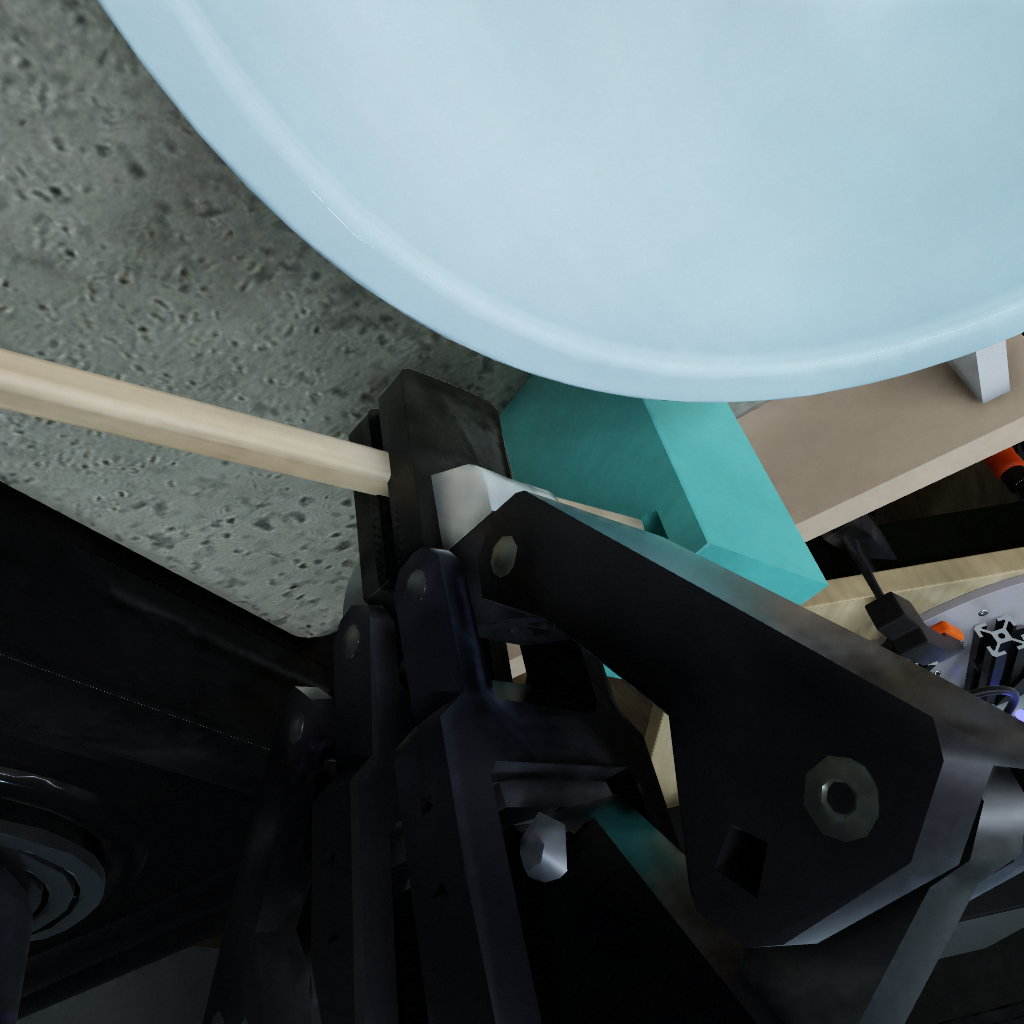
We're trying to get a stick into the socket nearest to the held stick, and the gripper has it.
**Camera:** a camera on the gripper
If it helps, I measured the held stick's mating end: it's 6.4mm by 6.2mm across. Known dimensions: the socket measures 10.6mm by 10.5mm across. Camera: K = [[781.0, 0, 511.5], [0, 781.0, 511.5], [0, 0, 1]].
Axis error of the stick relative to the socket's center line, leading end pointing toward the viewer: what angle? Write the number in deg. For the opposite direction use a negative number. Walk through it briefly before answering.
If it were straight, the stick would be seen about 48° from end-on
It's seen about 43° from end-on
Its tail end leans 48 - 43 = 5° toward the viewer, so its leading end points away from the viewer
=> -5
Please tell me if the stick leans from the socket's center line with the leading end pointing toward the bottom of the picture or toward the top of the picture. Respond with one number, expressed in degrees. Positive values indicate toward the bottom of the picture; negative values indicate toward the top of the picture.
-3
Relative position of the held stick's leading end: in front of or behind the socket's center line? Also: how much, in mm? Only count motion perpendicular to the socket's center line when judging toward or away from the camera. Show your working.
Leading end at [635, 537], socket at [646, 539]
Gap along the axis ≈ 0.8 mm
Pushed straight in, it lands at [638, 538]
Its miss has a component of 7.6 px away from the viewer
Scale that way ≈ 3.16 px/mm
Offset = 7.6 / 3.16 = 2.4 mm
=> 2.4 mm behind
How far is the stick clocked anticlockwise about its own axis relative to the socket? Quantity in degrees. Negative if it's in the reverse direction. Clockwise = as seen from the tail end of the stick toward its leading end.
-6
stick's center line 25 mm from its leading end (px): [550, 516]
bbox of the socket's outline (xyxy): [623, 506, 670, 573]
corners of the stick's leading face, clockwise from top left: [621, 532], [641, 517], [650, 542], [630, 557]
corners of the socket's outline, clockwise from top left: [623, 535], [654, 506], [670, 544], [637, 573]
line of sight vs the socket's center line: 48°
